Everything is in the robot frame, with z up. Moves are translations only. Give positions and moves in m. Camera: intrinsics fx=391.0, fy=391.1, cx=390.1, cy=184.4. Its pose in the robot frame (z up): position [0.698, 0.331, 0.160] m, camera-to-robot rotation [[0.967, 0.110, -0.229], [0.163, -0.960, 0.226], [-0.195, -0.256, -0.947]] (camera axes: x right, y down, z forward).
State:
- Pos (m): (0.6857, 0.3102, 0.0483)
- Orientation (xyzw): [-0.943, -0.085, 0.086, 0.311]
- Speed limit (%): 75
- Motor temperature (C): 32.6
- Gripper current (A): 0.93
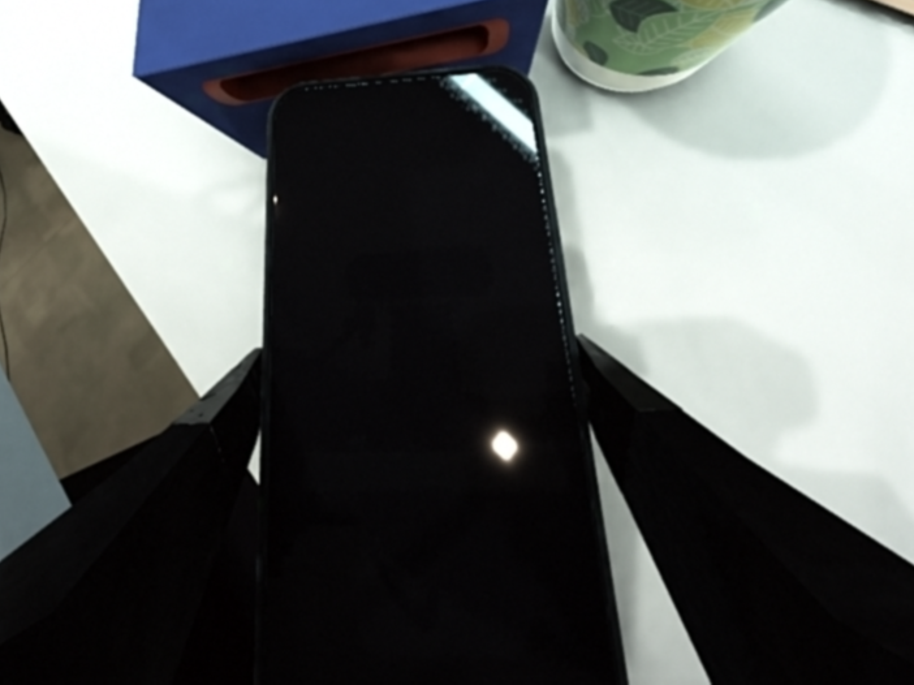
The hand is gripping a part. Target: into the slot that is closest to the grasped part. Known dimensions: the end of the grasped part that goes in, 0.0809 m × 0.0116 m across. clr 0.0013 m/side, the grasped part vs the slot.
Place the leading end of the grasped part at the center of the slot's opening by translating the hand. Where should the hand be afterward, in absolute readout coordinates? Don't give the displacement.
(0.6716, 0.3101, 0.0532)
